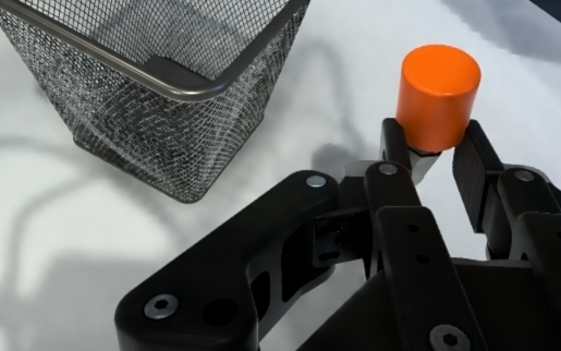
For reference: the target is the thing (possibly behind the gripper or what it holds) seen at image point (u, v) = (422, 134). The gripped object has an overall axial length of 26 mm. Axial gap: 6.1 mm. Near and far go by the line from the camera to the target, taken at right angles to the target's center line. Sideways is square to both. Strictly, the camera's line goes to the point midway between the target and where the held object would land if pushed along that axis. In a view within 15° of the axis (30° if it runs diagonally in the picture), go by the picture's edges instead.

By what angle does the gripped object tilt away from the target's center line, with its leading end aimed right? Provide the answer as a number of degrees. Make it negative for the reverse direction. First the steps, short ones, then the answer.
Leading end at (430, 125)
20 mm back along its center line: (438, 82)
If it were straight, that would be at (454, 90)
The difference has a component of 17.2 px left
At about 3.22 px/mm, that's 17.2 / 3.22 = 5.3 mm
Its top leans asin(5.3 / 20) = 15° that way, so its leading end points right
Answer: 15
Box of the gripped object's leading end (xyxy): [394, 101, 465, 153]
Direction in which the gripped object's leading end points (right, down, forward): [-0.02, 0.71, 0.71]
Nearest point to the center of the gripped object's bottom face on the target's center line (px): (429, 125)
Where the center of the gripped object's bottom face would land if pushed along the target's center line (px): (423, 135)
